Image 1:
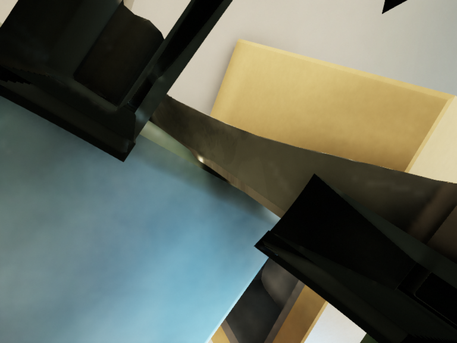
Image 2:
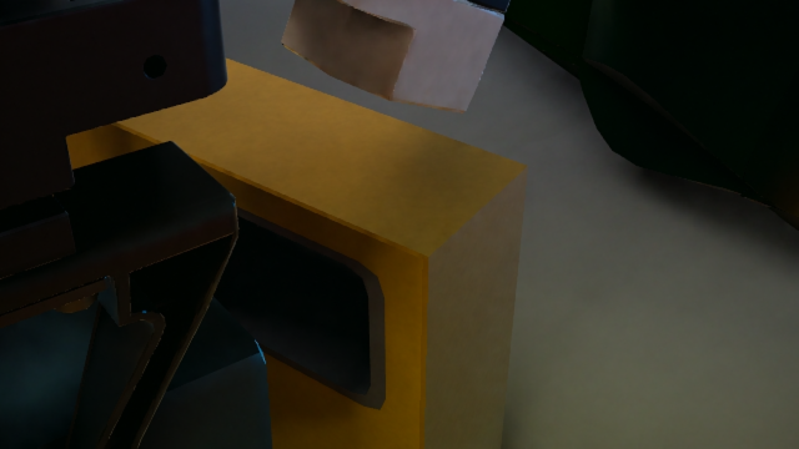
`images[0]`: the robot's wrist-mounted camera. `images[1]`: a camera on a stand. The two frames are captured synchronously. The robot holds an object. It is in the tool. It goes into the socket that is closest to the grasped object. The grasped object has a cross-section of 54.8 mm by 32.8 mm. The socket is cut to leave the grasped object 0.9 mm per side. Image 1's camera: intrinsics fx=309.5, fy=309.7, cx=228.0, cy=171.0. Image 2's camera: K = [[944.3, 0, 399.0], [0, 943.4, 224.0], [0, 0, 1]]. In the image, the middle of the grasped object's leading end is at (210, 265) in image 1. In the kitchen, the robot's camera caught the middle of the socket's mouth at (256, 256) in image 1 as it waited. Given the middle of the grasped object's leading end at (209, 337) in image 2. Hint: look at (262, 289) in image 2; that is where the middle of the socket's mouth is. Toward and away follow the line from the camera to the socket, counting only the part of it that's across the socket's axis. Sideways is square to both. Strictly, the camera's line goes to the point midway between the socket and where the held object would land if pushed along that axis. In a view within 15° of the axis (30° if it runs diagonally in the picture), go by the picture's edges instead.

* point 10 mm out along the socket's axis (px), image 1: (232, 257)
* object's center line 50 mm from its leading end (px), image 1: (32, 221)
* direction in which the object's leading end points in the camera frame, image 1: [0.62, 0.37, 0.69]
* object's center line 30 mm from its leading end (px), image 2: (60, 398)
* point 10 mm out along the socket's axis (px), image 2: (229, 314)
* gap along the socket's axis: 17.8 mm
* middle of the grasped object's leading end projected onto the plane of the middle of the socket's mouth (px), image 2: (268, 290)
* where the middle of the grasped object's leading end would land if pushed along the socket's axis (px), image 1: (255, 262)
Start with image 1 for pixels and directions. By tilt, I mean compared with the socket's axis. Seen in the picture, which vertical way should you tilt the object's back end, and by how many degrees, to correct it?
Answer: Down, 11°
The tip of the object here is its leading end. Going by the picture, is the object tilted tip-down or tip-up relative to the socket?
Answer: tip-down
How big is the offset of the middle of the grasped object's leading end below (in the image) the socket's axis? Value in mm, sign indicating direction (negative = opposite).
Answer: 1.8
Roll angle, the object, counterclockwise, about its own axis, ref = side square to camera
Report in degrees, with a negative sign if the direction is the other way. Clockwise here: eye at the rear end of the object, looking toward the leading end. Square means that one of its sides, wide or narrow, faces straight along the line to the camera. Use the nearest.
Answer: -29
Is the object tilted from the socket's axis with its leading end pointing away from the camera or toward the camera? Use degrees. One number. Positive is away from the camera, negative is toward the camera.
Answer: 15
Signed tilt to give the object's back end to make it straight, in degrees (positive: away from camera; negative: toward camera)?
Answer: +15°
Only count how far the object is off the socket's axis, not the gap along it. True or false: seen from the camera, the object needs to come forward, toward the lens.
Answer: True
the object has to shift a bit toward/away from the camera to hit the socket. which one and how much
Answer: toward, 0.8 mm
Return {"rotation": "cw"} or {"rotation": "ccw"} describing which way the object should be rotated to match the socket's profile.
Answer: {"rotation": "cw"}
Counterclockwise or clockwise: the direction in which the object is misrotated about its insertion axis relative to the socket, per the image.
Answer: counterclockwise
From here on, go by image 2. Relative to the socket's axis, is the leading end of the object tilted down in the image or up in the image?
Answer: down
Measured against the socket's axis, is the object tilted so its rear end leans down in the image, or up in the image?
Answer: up
